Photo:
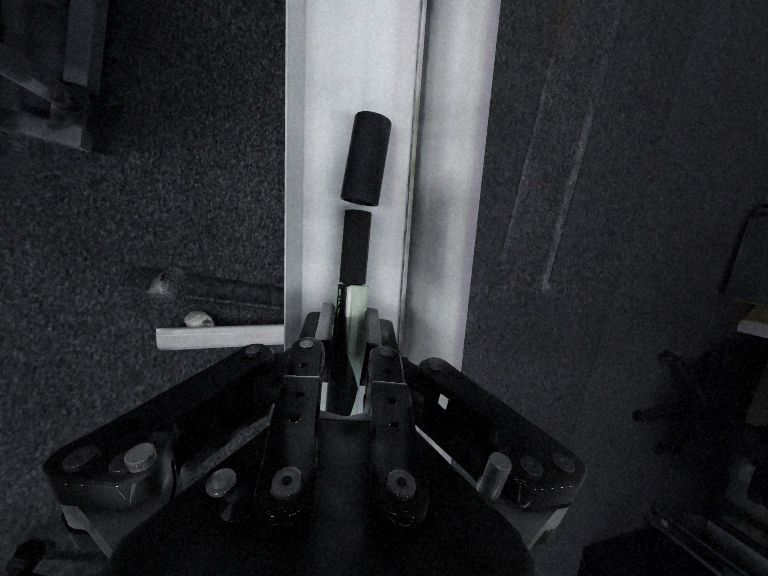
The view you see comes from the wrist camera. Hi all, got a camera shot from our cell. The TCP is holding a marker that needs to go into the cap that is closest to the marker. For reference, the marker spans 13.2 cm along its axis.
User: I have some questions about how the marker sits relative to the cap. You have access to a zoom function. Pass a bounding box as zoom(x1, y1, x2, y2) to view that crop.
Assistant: zoom(310, 170, 440, 300)
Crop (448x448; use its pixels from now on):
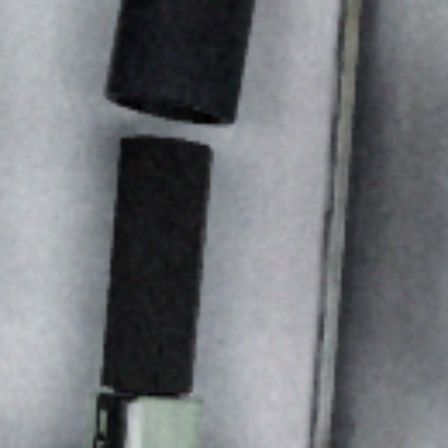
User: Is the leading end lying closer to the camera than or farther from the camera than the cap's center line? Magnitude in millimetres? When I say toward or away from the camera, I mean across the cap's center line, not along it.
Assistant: Can't tell exactly from this view: somewhere between 8 mm closer and 7 mm farther. A closer look or another angle would help.
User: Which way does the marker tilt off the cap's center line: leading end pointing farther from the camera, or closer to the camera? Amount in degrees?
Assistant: 3° farther
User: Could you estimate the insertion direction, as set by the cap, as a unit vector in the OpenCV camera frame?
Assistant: [0.18, -0.98, -0.12]
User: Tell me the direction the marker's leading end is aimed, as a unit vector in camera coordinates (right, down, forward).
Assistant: [0.09, -0.99, -0.08]
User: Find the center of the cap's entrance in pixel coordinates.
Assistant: [169, 111]
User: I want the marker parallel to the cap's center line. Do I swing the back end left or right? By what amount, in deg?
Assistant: 5° left
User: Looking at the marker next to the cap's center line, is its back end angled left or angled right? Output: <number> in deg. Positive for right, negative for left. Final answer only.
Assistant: 5
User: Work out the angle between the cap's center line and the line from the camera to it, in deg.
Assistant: 82
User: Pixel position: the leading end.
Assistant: [167, 144]
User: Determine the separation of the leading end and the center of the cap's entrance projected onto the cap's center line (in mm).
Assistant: 4
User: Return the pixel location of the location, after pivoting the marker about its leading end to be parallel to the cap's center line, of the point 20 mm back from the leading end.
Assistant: [143, 280]
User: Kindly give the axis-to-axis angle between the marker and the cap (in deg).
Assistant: 6
